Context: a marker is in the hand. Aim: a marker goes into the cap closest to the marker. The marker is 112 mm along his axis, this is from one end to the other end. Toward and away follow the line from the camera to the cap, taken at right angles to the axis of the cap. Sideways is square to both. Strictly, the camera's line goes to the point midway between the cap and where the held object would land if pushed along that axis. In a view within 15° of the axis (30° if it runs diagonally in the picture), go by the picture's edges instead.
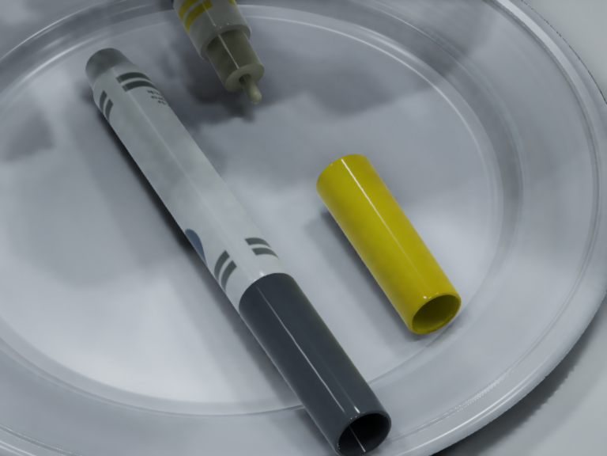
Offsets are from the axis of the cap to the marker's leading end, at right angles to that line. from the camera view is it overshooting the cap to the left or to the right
to the left

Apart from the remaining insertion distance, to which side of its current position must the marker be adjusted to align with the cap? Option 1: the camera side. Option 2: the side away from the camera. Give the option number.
1

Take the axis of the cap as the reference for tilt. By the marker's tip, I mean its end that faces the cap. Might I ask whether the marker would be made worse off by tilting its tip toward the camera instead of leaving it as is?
No

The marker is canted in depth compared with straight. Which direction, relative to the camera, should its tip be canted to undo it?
Toward the camera

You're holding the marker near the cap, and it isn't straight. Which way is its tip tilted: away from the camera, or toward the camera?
away

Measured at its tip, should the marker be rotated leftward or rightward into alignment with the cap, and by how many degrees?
Rightward, 4°
